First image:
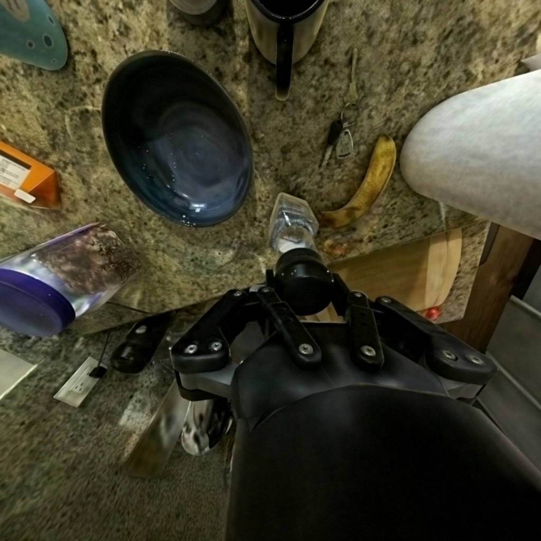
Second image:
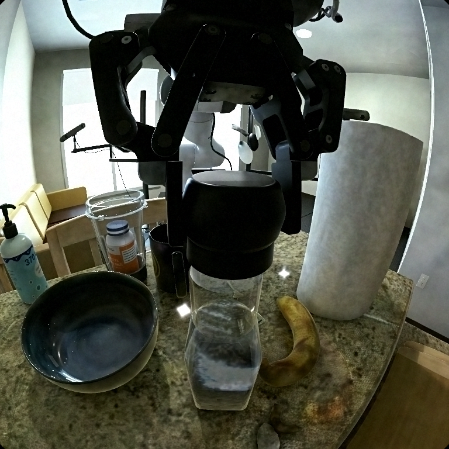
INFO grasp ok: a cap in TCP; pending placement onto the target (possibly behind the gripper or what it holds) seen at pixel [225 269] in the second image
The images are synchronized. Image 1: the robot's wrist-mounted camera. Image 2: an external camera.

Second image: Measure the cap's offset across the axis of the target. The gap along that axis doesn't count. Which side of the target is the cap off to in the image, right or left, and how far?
Right, 2.0 mm
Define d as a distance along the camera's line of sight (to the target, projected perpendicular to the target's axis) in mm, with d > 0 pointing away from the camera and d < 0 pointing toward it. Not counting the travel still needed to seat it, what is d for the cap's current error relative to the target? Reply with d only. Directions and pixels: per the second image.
-2.3
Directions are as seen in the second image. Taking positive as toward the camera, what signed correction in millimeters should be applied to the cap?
-2.3 mm
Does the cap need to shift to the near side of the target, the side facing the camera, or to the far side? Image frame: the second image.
far
